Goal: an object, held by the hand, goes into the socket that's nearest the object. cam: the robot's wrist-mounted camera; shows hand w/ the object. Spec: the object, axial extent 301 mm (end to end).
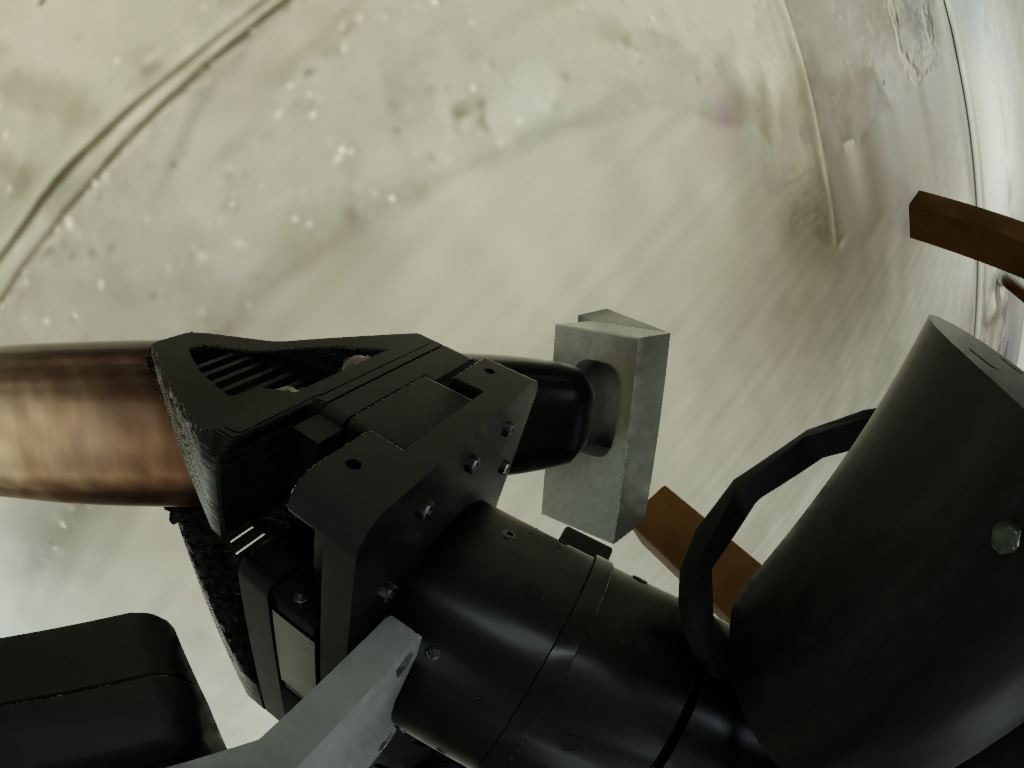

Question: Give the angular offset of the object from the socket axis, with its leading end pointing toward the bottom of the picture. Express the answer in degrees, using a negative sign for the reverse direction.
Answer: 13

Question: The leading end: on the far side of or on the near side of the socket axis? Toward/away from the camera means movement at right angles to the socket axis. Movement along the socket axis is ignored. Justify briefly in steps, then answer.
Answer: Leading end at (583, 413), socket at (592, 408)
Gap along the axis ≈ 10.5 mm
Pushed straight in, it lands at (597, 408)
Its miss has a component of 4.2 px to the near side
Scale that way ≈ 1.94 px/mm
Offset = 4.2 / 1.94 = 2.2 mm
So: near side

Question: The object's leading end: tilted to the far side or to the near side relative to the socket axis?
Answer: near side
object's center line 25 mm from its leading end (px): (529, 415)
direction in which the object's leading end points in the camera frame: [0.88, 0.00, 0.47]
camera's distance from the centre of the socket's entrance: 21.6 cm
